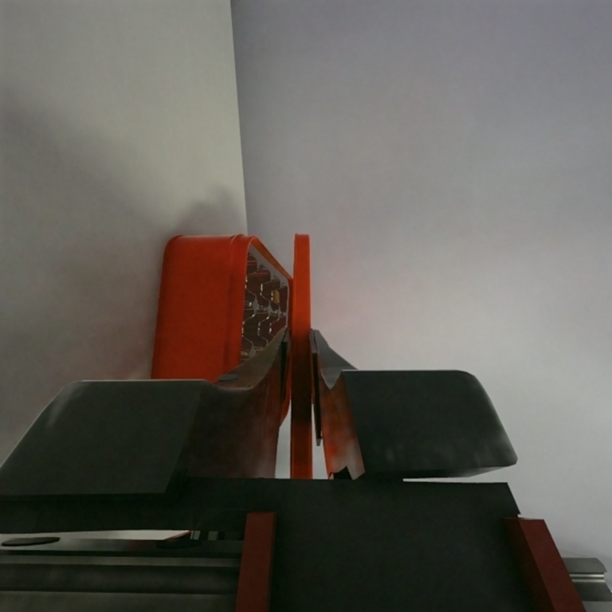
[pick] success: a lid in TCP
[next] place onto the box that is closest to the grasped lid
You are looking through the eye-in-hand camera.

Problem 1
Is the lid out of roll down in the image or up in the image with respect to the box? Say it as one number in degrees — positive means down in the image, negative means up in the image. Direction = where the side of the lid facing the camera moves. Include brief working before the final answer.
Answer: Across its leading end, its midline runs from (297, 473) to (299, 278)
Matched to the box, that would run from (298, 458) to (298, 268)
So it's rolled about 18° up in the image
Answer: -18
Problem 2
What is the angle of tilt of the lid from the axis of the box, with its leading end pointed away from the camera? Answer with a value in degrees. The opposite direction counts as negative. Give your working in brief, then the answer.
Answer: If it were straight, the lid would be seen about 81° from end-on
It's seen about 87° from end-on
Its back end leans 87 - 81 = 6° farther from the camera, so its leading end points closer to the camera
Answer: -6
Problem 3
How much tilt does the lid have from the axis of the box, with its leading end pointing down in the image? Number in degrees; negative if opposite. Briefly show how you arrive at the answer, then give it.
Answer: Leading end at (298, 359)
10 mm back along its center line: (308, 359)
If it were straight, that would be at (308, 360)
The difference has a component of 0.7 px up in the image
At about 1.03 px/mm, that's 0.7 / 1.03 = 0.7 mm
Its back end leans asin(0.7 / 10) = 4° that way, so its leading end points down in the image
Answer: 4
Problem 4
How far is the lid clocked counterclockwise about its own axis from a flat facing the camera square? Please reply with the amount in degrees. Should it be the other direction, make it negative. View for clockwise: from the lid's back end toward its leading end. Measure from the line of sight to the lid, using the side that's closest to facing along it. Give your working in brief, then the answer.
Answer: Across its leading end, its midline runs from (297, 473) to (299, 278)
Square to the camera, that would run from (298, 466) to (298, 272)
So it's rolled about 10° clockwise
Answer: -10
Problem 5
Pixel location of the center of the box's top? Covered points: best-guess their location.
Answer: (276, 350)
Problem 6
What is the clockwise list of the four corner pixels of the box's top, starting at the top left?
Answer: (247, 224), (296, 281), (290, 410), (227, 523)
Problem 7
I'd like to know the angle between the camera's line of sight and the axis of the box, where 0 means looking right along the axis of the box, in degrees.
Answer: 75°
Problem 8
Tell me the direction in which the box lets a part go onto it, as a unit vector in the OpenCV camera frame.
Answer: [-0.99, -0.03, 0.14]
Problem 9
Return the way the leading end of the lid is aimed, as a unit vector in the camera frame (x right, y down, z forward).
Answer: [-1.00, 0.01, 0.01]
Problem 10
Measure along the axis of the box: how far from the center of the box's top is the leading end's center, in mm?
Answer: 23.7 mm
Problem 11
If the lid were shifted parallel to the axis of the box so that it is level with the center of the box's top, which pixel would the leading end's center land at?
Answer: (275, 358)
